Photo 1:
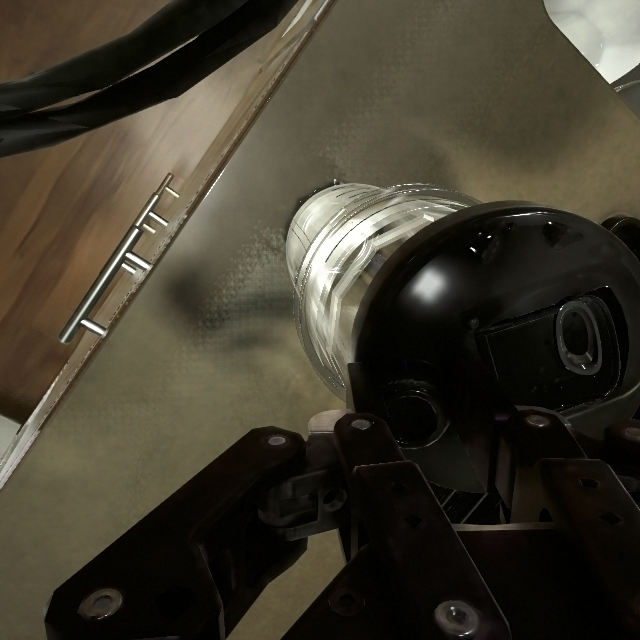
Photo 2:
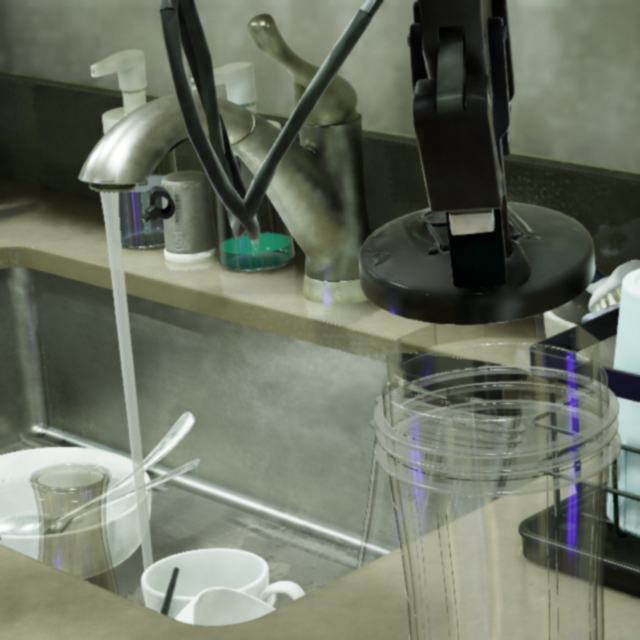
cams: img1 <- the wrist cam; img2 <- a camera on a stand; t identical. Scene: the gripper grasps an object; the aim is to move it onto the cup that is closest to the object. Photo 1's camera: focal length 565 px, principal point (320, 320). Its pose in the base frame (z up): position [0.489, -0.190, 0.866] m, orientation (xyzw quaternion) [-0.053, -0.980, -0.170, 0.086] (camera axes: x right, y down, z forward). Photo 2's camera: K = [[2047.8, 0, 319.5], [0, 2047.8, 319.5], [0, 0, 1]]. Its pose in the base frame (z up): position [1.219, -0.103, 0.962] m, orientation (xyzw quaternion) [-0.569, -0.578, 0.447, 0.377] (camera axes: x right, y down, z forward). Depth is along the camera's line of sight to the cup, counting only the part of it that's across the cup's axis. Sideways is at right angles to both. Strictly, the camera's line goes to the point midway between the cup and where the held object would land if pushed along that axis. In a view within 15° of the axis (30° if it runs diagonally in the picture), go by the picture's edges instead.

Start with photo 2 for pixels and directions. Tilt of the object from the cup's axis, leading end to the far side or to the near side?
far side

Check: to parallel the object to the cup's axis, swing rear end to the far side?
yes

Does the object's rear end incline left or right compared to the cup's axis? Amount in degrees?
0 degrees

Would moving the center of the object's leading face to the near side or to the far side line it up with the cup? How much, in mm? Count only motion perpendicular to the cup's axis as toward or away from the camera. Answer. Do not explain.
near side, 5 mm

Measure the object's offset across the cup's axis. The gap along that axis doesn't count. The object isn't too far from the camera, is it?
Yes, it is.

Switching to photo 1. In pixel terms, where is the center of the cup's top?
(443, 332)

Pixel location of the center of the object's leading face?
(495, 348)

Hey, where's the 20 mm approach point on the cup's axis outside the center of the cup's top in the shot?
(465, 352)

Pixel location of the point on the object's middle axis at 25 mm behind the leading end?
(526, 381)

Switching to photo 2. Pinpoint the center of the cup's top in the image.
(492, 348)

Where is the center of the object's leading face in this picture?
(476, 274)

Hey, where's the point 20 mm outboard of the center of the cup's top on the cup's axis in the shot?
(490, 303)

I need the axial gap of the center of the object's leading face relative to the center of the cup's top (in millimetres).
31 mm

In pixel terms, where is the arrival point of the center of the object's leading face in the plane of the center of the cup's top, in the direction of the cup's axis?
(480, 345)

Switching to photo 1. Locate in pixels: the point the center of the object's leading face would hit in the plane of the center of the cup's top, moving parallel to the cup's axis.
(456, 318)
